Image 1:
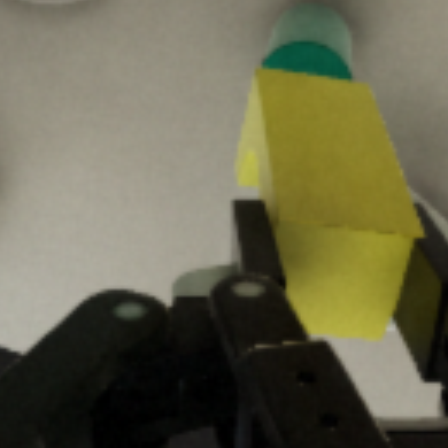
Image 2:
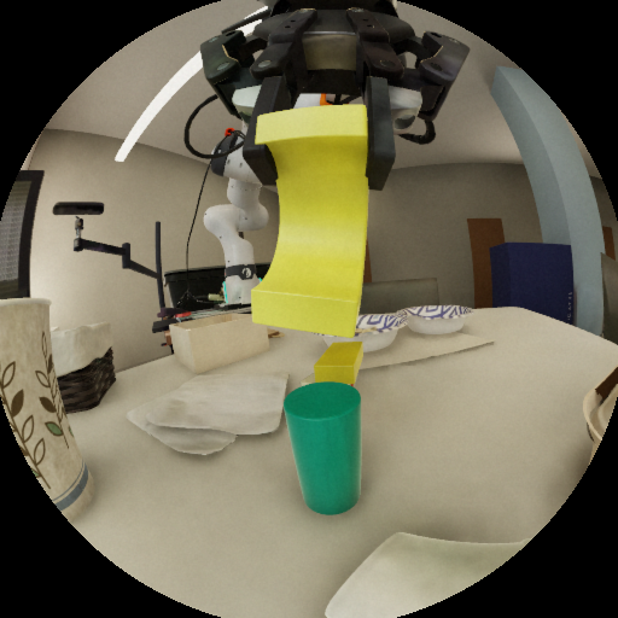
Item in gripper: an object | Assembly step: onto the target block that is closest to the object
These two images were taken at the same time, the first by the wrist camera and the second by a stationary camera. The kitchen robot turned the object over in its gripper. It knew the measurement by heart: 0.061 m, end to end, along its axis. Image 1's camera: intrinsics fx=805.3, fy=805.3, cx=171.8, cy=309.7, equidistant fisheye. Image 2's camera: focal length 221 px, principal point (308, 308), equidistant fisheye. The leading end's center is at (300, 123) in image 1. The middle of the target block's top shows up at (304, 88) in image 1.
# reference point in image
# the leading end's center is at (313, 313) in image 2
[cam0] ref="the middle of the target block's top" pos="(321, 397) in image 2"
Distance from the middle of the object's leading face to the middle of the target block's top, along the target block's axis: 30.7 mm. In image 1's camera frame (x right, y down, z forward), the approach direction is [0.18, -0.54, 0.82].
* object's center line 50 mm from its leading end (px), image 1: (327, 250)
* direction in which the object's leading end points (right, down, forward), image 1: [0.01, -0.70, 0.71]
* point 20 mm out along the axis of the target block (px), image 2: (316, 345)
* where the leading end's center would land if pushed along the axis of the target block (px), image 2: (321, 397)
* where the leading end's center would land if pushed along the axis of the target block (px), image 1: (304, 89)

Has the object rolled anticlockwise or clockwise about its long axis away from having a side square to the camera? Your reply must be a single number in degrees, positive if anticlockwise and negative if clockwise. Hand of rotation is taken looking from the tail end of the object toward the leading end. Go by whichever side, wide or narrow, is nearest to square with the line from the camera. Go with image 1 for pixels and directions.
-24

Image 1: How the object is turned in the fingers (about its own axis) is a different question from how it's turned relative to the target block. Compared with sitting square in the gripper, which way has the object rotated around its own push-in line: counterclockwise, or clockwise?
It has rotated clockwise, by 7 degrees.

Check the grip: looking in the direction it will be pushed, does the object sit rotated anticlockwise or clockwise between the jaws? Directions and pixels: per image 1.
It sits rotated clockwise between the jaws.

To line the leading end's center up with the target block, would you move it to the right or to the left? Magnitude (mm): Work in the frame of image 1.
left, 0.1 mm

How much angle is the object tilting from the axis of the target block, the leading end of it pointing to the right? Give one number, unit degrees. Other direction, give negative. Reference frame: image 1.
-10

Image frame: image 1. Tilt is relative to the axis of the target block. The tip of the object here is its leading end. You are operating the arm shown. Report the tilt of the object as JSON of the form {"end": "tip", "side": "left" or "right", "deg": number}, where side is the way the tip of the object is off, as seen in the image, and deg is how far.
{"end": "tip", "side": "left", "deg": 10}

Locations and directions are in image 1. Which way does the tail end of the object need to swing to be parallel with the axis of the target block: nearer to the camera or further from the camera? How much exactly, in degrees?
nearer, 11°
